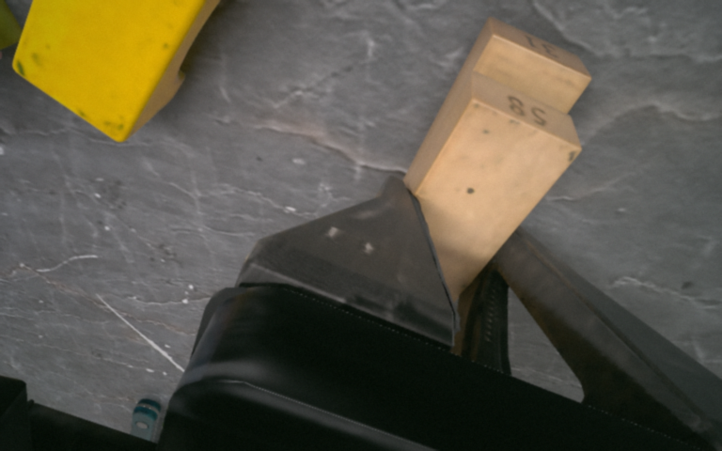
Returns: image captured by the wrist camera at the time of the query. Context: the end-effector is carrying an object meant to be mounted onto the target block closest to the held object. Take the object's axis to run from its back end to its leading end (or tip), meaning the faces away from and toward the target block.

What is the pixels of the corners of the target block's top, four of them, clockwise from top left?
[492, 30], [596, 77], [440, 292], [366, 263]

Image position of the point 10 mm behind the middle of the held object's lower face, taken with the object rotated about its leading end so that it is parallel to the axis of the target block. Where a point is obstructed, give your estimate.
[439, 238]

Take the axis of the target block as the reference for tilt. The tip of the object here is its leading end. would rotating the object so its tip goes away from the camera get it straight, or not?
yes

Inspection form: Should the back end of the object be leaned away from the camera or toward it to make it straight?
The back end should be leaned 2° toward the camera.

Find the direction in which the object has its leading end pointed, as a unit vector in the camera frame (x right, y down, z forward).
[0.16, -0.63, 0.76]

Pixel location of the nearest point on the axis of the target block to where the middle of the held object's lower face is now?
[462, 199]

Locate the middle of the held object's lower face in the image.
[440, 214]

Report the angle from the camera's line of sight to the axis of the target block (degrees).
33°

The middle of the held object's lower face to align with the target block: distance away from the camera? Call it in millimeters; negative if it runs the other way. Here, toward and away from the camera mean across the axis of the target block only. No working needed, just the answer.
-4.5

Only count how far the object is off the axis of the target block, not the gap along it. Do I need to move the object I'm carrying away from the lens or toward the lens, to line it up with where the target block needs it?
I need to move it toward the lens.

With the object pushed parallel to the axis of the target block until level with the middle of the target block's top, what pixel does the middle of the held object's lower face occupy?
[440, 200]

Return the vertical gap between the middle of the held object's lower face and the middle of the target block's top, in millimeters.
6.3 mm

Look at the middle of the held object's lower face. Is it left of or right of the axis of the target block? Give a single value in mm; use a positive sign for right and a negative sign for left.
-5.5

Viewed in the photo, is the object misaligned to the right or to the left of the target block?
Left

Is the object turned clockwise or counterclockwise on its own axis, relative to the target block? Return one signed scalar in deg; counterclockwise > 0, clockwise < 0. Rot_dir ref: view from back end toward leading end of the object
-1

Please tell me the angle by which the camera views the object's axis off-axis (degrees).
38°

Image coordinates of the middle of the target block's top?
[461, 186]

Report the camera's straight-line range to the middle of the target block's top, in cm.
13.2 cm
